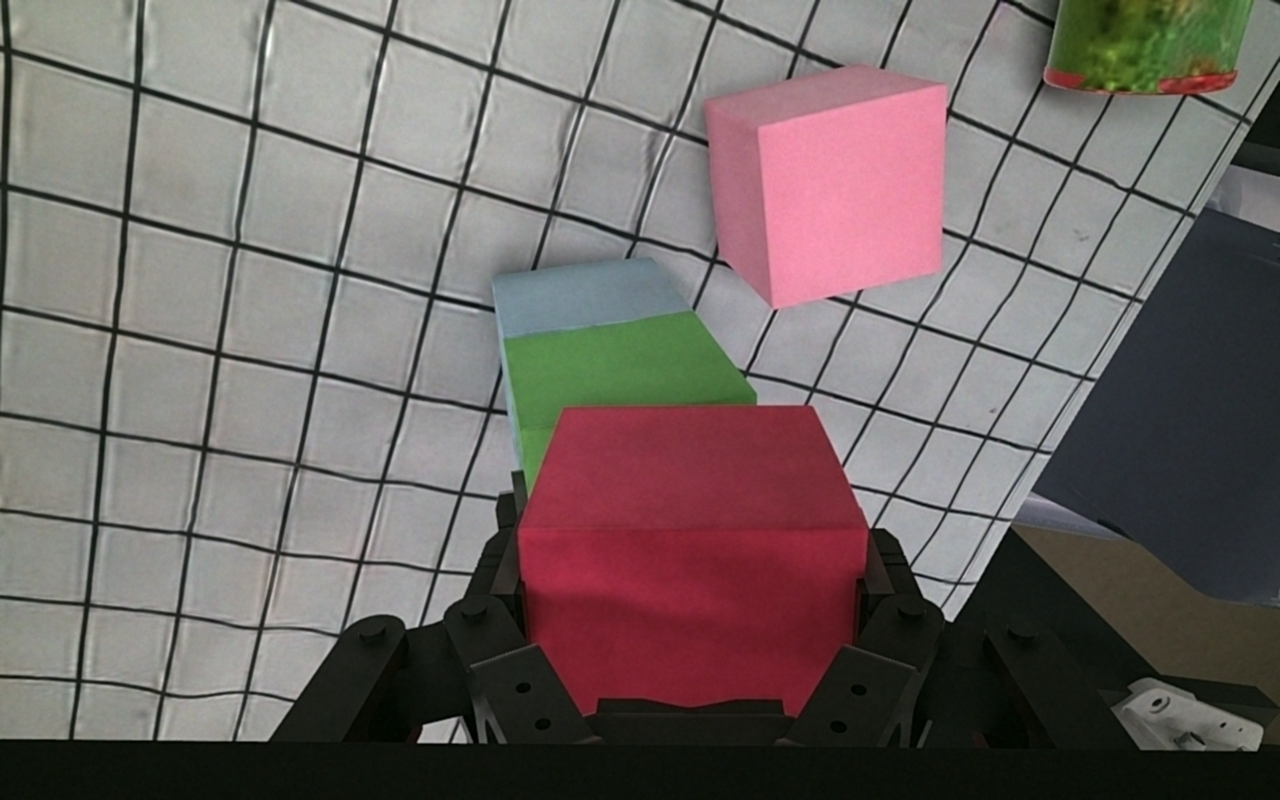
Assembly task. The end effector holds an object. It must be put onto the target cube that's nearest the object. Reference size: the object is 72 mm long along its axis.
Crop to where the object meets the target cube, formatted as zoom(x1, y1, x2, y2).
zoom(350, 220, 930, 800)
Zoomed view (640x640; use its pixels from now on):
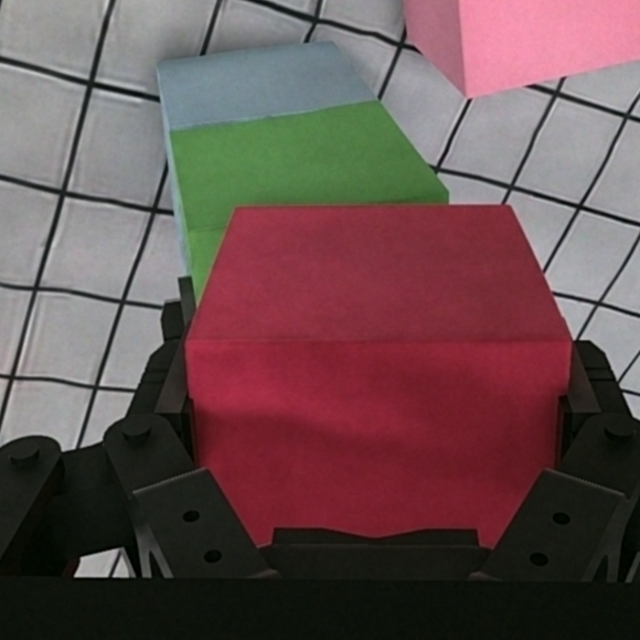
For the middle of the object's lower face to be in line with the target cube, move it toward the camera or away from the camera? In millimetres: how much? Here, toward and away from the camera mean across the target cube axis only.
Away, 3.4 mm
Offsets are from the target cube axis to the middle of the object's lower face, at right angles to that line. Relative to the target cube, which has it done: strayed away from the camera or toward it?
toward
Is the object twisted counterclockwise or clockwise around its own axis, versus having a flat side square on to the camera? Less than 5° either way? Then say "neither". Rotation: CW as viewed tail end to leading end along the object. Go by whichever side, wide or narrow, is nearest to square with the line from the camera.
neither
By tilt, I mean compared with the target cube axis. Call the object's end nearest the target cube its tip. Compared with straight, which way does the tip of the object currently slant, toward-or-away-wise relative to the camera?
Away from the camera
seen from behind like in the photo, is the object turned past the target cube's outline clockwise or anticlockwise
clockwise
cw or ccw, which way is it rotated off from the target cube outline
cw
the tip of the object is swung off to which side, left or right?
right
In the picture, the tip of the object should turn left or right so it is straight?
left
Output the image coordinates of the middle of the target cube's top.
[328, 316]
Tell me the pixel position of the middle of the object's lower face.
[373, 327]
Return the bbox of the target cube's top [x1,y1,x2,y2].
[186, 190, 451, 433]
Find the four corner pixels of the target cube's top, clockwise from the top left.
[186, 231], [451, 190], [447, 388], [215, 433]
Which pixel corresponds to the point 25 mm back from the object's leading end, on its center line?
[373, 376]
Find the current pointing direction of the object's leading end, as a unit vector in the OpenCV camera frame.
[0.05, -0.34, 0.94]
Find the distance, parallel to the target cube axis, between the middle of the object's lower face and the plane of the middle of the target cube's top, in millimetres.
16.4 mm
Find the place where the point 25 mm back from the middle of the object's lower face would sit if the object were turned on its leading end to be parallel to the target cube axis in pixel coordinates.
[400, 387]
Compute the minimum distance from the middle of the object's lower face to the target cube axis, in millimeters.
10.6 mm
